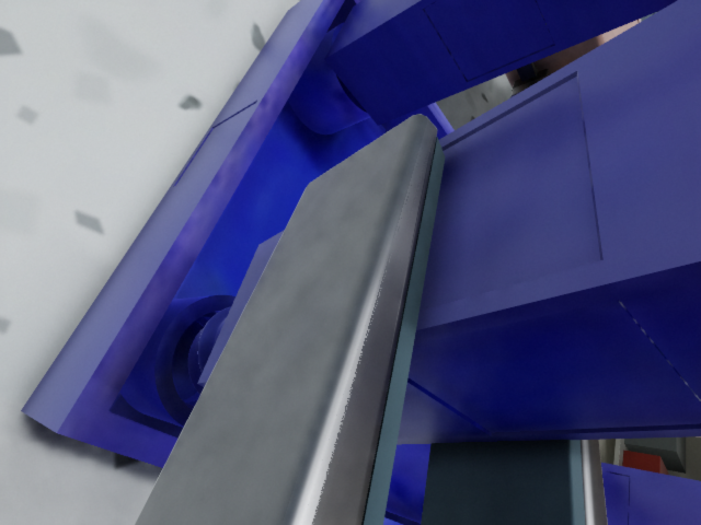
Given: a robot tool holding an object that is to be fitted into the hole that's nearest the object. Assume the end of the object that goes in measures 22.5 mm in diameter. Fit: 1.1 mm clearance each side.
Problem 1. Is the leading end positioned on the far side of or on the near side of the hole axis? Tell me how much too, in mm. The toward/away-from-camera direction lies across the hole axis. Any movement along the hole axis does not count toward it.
0.4 mm to the near side
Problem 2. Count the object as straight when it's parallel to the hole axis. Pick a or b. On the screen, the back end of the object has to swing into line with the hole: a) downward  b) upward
a
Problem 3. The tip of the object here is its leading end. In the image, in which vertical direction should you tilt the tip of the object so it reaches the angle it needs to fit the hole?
Up
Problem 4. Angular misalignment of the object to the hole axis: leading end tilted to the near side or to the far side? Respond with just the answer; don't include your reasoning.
far side
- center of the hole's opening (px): (222, 362)
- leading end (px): (228, 362)
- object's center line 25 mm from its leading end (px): (291, 344)
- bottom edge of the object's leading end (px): (224, 408)
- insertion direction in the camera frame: [-0.72, 0.10, 0.69]
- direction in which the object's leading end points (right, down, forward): [-0.69, 0.29, 0.67]
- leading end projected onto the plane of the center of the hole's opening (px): (221, 362)
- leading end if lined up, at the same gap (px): (229, 363)
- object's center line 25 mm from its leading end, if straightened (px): (295, 369)
